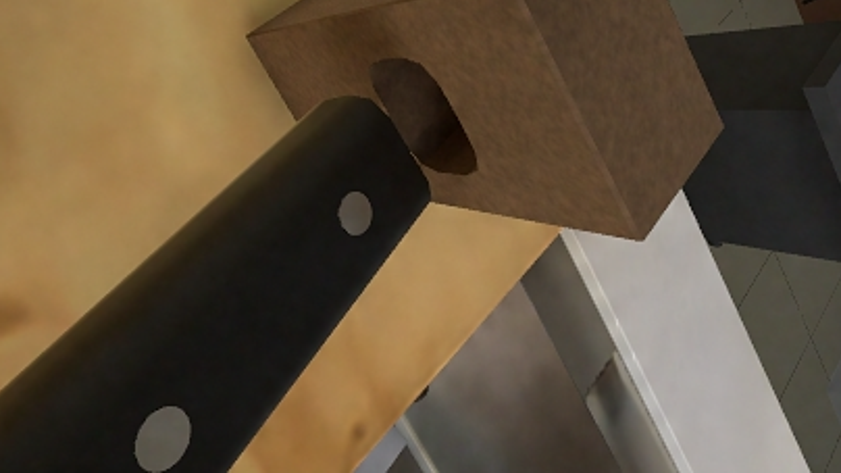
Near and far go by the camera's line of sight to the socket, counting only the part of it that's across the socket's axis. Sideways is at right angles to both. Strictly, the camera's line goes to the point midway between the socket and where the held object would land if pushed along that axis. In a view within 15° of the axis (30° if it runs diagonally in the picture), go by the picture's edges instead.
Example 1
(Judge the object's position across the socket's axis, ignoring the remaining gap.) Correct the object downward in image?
Yes
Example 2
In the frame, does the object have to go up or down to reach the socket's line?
It has to go down in the frame.
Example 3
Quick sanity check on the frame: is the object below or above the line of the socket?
Above
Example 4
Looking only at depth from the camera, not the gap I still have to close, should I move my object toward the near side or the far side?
Toward the far side.
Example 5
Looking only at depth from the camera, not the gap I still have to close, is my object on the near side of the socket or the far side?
It's on the near side.
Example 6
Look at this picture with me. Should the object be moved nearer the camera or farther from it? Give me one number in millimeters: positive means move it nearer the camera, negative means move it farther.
-1.7 mm
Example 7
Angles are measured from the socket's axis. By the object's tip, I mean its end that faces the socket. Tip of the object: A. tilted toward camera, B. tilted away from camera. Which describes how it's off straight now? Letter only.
B
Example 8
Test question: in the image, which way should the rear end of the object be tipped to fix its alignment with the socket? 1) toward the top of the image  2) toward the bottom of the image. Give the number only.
1
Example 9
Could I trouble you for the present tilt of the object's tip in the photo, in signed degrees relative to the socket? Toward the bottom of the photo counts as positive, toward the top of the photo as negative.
-5°
